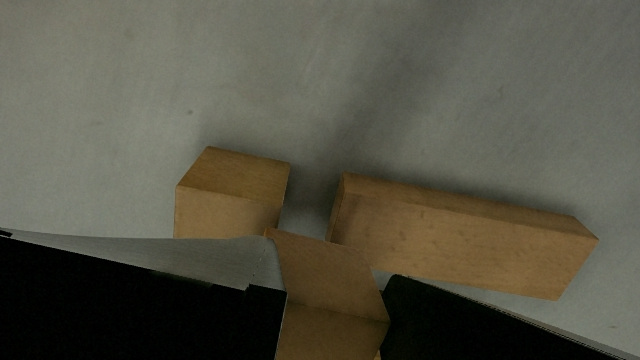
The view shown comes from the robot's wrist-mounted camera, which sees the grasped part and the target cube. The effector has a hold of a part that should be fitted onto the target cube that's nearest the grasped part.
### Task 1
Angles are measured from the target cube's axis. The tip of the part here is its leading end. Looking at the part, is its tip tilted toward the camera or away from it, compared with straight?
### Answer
away
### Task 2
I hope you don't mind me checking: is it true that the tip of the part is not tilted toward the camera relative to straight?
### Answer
Yes
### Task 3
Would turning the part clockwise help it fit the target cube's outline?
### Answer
No.
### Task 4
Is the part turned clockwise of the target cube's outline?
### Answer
Yes.
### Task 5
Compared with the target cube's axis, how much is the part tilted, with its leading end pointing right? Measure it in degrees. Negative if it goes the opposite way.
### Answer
-4
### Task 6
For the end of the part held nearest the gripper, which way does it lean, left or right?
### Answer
right
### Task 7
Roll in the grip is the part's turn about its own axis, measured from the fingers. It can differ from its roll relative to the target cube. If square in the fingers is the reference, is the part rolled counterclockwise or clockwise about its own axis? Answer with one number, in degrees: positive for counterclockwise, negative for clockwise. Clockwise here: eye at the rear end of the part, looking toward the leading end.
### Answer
-1
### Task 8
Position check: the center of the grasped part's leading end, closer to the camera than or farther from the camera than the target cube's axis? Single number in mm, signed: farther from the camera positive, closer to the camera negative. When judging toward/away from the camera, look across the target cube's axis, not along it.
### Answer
5.2
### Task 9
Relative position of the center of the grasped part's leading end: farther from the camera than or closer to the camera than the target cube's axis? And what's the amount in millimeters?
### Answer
Farther, 5.2 mm
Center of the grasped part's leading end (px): (301, 280)
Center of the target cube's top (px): (223, 238)
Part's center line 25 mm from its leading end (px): (305, 344)
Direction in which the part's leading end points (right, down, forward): [-0.09, -0.35, 0.93]
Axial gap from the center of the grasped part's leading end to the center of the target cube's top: 4.7 mm
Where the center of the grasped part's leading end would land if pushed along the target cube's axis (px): (302, 269)
